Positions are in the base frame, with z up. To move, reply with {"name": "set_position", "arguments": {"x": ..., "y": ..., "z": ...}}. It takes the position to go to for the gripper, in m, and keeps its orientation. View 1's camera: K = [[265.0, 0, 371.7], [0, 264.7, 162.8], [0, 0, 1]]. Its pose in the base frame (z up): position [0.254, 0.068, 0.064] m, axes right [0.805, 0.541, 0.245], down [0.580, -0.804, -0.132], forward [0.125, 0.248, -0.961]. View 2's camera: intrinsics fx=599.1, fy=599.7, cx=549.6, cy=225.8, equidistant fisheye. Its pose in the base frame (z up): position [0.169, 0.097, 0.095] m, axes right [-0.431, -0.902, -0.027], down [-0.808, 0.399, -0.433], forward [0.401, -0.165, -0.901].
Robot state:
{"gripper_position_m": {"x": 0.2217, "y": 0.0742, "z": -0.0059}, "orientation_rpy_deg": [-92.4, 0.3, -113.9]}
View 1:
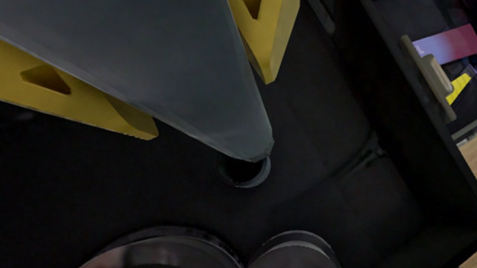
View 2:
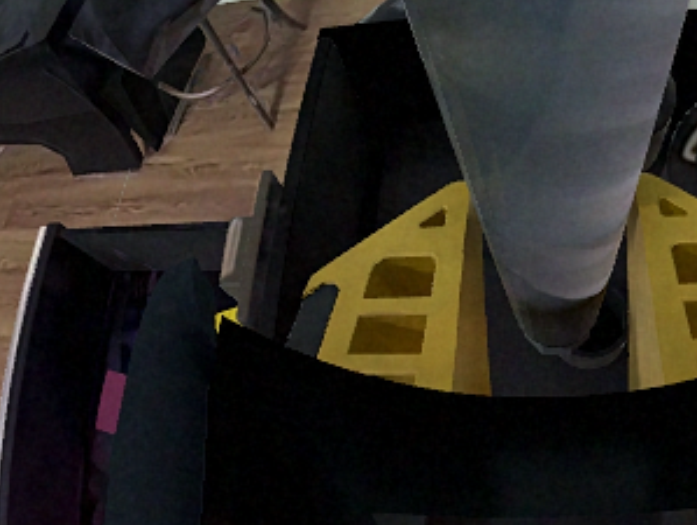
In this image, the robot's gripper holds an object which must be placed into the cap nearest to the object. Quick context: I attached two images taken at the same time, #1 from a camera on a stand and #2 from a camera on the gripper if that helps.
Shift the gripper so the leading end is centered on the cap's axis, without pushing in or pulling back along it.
{"name": "set_position", "arguments": {"x": 0.2209, "y": 0.0630, "z": -0.0059}}
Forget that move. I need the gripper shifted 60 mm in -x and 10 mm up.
{"name": "set_position", "arguments": {"x": 0.1617, "y": 0.0742, "z": 0.0041}}
